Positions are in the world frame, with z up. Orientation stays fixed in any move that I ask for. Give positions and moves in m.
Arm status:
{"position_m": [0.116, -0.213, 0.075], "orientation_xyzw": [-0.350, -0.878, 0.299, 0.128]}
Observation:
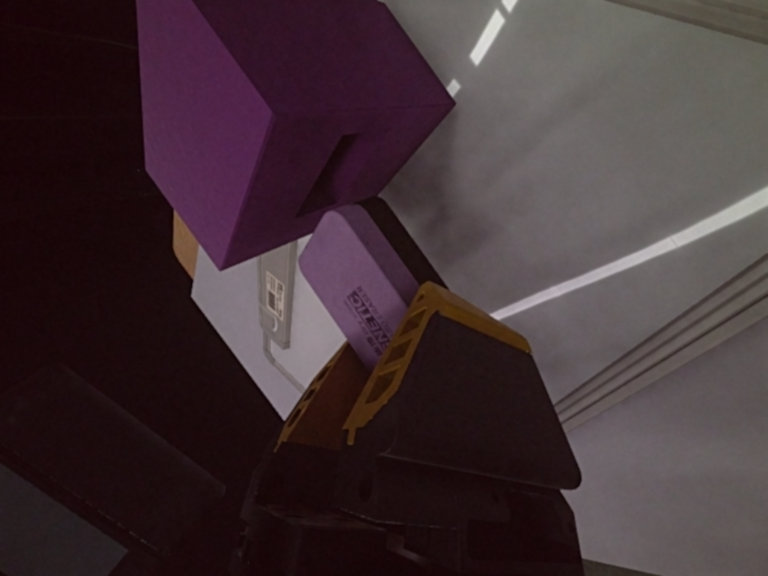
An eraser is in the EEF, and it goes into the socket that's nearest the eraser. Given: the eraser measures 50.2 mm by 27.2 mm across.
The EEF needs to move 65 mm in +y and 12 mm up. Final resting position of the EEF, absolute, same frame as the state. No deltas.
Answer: [0.116, -0.148, 0.087]
